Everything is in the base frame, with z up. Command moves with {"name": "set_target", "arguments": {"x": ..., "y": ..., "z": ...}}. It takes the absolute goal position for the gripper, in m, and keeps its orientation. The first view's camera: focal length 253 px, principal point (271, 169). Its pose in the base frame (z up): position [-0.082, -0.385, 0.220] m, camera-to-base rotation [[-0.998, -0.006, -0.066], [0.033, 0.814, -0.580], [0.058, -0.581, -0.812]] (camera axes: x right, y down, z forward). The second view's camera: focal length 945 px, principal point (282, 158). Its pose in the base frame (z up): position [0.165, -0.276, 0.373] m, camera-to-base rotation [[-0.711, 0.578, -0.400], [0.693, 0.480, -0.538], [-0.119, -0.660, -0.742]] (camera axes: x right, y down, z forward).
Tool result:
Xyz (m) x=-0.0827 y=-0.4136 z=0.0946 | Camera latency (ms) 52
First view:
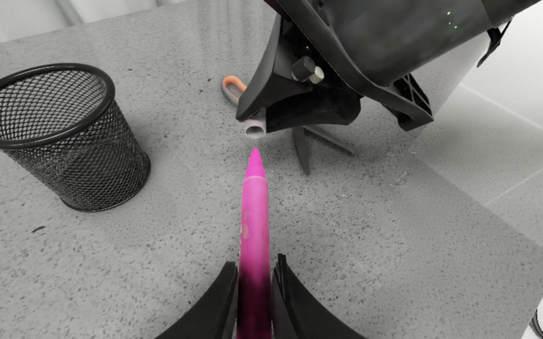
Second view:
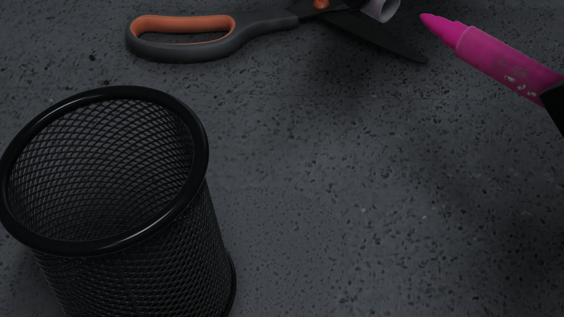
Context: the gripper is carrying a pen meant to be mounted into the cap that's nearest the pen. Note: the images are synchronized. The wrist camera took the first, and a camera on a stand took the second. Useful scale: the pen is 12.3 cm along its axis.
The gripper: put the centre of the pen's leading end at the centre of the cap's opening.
{"name": "set_target", "arguments": {"x": -0.0823, "y": -0.4317, "z": 0.0901}}
